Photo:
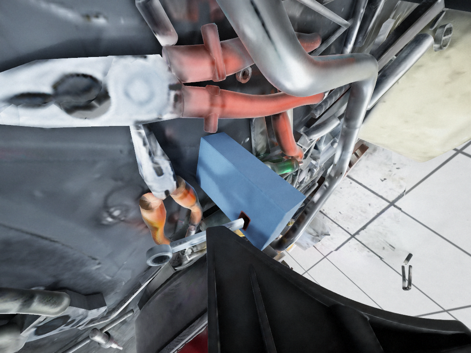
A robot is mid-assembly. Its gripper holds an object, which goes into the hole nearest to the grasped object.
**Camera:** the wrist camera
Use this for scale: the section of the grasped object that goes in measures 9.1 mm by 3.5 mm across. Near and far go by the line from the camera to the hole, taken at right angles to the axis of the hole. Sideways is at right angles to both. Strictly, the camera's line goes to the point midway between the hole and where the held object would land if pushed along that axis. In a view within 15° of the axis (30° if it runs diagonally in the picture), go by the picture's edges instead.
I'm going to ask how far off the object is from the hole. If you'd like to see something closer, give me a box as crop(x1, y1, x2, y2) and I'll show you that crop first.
crop(180, 170, 280, 270)
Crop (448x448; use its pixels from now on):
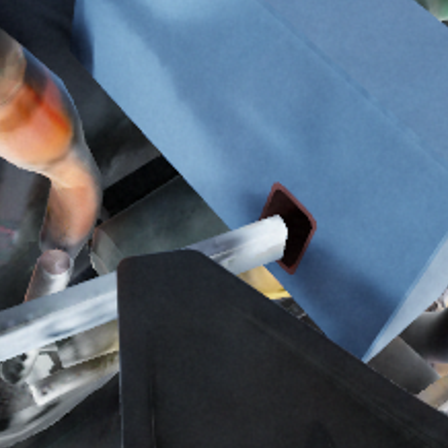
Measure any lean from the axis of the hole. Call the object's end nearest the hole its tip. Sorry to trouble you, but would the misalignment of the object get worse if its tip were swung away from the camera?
No
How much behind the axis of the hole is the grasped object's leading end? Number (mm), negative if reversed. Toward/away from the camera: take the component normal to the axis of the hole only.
-7.9
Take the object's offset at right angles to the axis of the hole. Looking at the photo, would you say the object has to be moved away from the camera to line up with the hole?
Yes
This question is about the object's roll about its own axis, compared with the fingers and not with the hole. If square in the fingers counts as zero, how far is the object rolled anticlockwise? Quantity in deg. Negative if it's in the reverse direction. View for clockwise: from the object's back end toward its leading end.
+1
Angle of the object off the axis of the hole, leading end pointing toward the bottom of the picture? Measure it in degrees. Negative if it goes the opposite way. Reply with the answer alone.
+13
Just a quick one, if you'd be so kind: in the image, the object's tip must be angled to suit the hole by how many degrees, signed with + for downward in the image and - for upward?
-13°
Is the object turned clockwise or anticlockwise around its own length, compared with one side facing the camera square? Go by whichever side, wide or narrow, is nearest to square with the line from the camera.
Anticlockwise
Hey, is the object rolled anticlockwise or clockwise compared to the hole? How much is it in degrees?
Anticlockwise, 3°
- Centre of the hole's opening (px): (284, 229)
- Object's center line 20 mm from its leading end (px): (164, 278)
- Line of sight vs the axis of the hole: 56°
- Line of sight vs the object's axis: 73°
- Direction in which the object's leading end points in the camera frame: [0.91, -0.24, 0.33]
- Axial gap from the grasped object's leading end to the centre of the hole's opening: 6.7 mm
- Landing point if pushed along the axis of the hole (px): (307, 217)
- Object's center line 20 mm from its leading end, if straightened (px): (186, 300)
